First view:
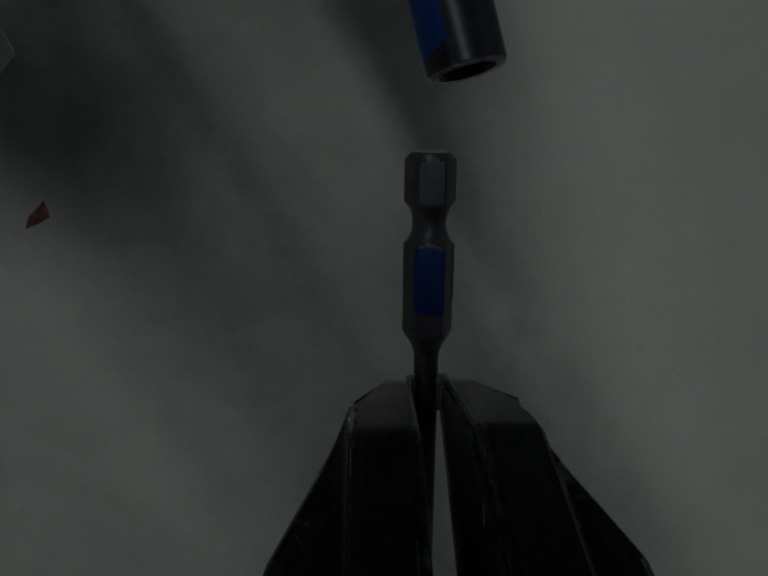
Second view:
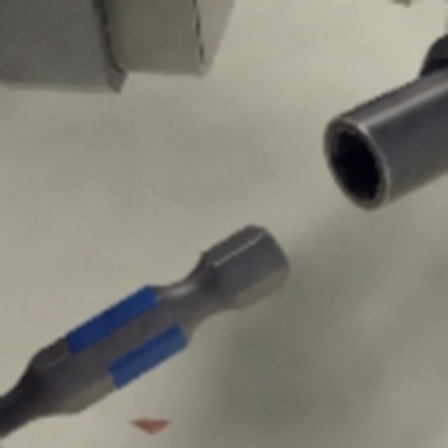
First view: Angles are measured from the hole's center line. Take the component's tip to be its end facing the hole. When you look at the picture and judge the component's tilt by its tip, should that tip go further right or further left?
The tip should go further left.

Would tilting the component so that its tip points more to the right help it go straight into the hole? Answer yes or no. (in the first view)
no

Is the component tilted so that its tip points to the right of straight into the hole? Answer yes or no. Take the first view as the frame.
yes

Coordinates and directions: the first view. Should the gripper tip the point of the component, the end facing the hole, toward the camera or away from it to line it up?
Away from it

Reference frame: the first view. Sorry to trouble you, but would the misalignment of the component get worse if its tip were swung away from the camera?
No

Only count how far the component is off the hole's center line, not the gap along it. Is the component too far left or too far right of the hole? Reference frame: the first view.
left

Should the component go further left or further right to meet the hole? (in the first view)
right

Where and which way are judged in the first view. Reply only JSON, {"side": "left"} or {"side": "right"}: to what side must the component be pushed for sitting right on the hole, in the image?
{"side": "right"}

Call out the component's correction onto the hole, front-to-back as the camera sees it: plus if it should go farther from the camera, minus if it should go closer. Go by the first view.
-6.5 mm

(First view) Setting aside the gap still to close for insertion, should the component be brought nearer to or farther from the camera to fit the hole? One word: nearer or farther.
nearer
